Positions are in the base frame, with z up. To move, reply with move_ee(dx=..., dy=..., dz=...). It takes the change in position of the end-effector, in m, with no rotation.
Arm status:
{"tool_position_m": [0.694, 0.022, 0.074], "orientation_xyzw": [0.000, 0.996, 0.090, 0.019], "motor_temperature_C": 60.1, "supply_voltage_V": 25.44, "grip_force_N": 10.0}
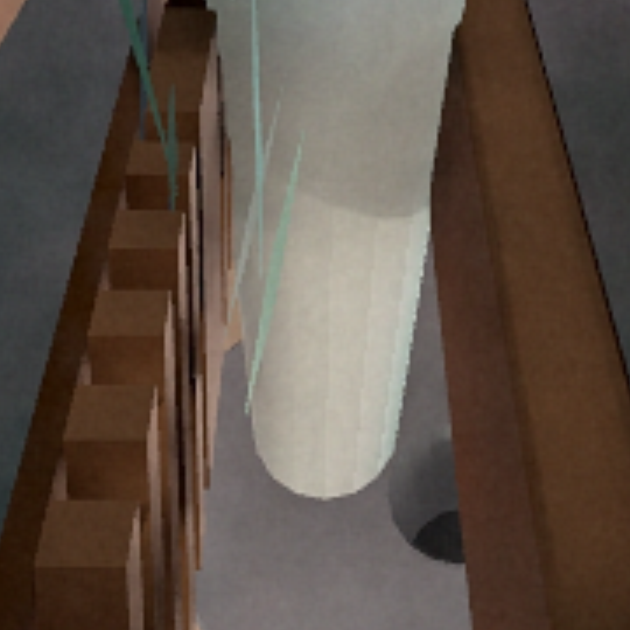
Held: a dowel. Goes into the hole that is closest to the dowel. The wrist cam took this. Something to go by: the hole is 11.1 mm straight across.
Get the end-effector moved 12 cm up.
move_ee(dx=0.000, dy=0.000, dz=0.120)
